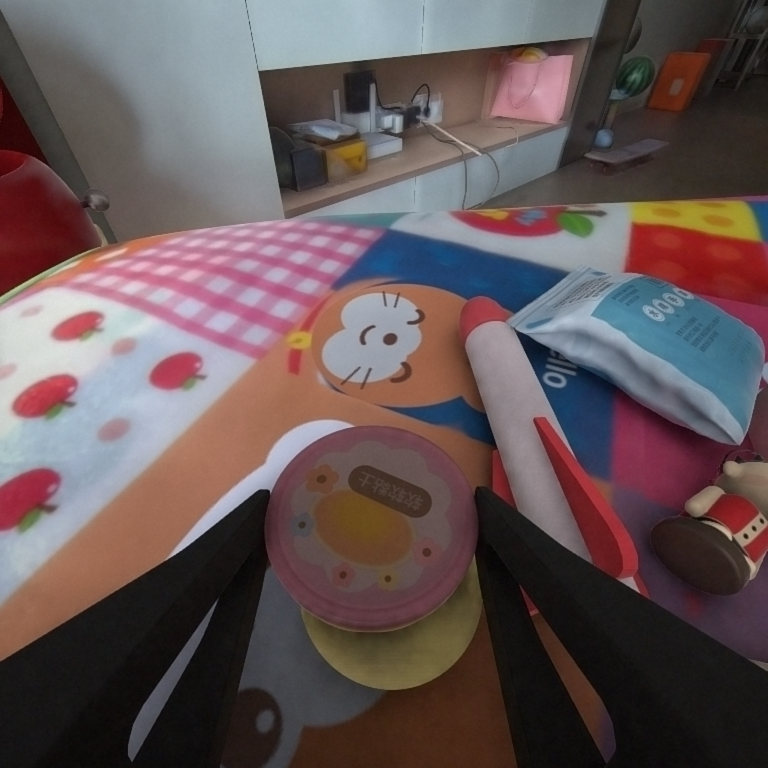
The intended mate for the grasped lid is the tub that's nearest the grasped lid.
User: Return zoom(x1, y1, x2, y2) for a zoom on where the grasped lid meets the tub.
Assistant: zoom(180, 290, 630, 740)
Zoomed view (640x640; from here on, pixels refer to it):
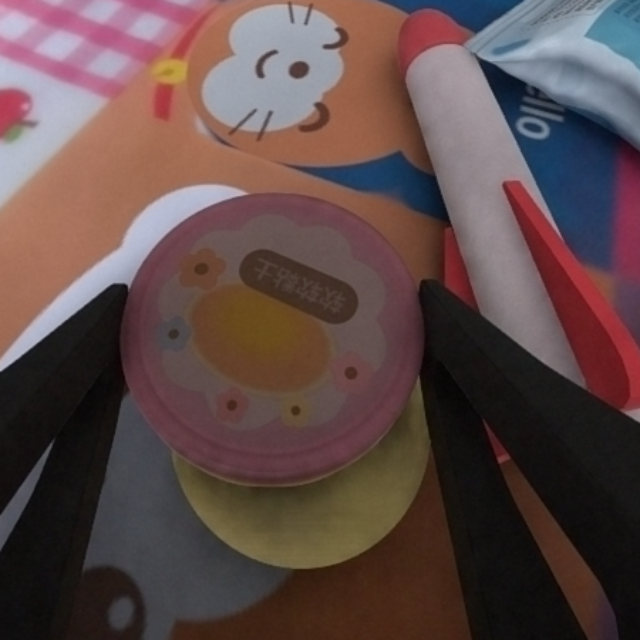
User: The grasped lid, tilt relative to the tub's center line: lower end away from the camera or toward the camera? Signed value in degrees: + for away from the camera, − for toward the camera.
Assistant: -1
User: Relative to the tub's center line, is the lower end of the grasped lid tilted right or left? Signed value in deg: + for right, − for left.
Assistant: 0
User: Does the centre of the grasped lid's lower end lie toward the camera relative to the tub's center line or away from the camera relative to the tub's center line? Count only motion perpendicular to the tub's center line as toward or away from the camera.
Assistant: away
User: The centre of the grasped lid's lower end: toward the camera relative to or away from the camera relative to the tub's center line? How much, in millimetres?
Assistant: away, 11.7 mm
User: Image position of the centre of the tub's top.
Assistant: (299, 404)
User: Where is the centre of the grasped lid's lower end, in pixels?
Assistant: (273, 326)
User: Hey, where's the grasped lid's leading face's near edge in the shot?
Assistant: (270, 489)
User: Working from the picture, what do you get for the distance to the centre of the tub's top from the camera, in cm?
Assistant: 12.2 cm
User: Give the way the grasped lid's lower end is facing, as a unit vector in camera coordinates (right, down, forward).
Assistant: [-0.01, 0.72, 0.69]
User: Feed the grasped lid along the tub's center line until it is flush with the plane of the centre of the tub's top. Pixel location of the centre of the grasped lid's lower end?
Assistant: (274, 347)
